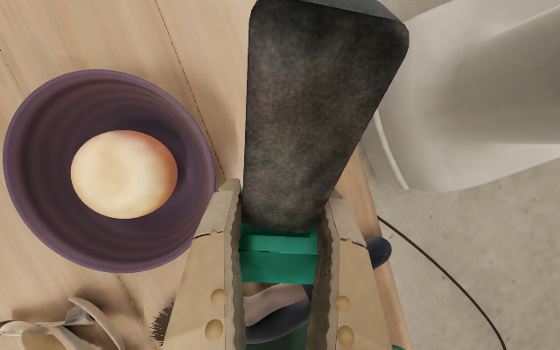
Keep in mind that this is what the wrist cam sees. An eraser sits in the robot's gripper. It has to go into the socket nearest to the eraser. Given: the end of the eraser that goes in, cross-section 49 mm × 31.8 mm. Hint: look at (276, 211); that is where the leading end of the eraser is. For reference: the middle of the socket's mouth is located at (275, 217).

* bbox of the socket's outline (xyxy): [238, 200, 310, 237]
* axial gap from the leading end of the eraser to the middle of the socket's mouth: 4.5 mm
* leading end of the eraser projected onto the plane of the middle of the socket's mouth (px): (275, 215)
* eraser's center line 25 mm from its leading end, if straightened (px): (278, 186)
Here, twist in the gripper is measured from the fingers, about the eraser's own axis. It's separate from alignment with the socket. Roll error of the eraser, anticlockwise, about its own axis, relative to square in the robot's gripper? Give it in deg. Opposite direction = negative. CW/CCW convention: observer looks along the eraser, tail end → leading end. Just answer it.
-2
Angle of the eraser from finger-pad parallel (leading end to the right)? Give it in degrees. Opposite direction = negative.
-5
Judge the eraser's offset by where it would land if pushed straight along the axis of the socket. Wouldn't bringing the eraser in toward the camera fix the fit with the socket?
Yes
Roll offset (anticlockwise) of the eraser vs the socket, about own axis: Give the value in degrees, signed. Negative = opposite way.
-1
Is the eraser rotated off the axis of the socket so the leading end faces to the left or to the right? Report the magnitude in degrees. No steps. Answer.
5° left
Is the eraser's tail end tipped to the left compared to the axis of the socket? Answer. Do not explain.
no
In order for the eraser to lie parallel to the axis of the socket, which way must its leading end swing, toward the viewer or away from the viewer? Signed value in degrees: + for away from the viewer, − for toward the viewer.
-10
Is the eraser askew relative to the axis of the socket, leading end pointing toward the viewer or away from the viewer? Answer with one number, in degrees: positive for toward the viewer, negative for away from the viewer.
-10
